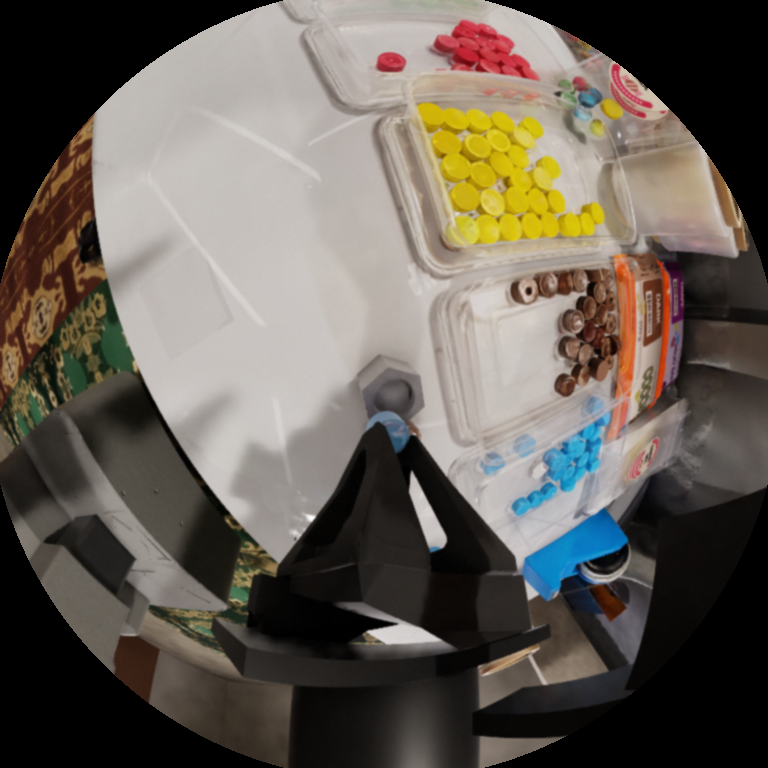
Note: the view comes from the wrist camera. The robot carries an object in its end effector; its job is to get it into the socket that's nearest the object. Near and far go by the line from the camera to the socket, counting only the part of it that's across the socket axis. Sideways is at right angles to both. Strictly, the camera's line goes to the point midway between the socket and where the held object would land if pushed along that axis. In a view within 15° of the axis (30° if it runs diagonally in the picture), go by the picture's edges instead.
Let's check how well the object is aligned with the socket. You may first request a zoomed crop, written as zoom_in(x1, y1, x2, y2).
zoom_in(300, 340, 430, 470)
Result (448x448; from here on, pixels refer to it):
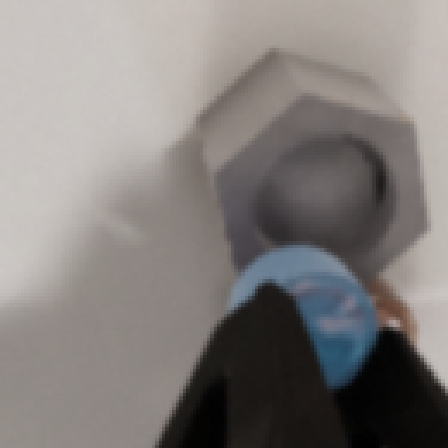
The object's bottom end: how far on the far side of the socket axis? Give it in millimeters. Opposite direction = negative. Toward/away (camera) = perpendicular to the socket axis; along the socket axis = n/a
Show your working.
Leading end at (291, 303), socket at (325, 203)
Gap along the axis ≈ 10.1 mm
Pushed straight in, it lands at (279, 273)
Its miss has a component of 44.6 px farther from the camera
Scale that way ≈ 5.72 px/mm
Offset = 44.6 / 5.72 = 7.8 mm
Answer: +7.8
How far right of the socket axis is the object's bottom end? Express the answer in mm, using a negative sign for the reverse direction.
-10.9
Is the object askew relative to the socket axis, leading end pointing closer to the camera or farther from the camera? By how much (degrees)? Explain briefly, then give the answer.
Leading end at (291, 303)
10 mm back along its center line: (309, 333)
If it were straight, that would be at (303, 336)
The difference has a component of 0.4 px closer to the camera
At about 6.07 px/mm, that's 0.4 / 6.07 = 0.1 mm
Its tail end leans asin(0.1 / 10) = 1° that way, so its leading end points farther from the camera
Answer: 1° farther
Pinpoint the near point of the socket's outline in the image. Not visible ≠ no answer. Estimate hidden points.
(297, 139)
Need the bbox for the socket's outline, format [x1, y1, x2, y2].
[250, 132, 397, 271]
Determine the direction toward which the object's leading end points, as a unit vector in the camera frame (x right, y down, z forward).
[-0.25, -0.28, 0.93]
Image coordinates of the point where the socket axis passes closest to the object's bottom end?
(339, 230)
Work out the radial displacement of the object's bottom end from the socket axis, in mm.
13.4
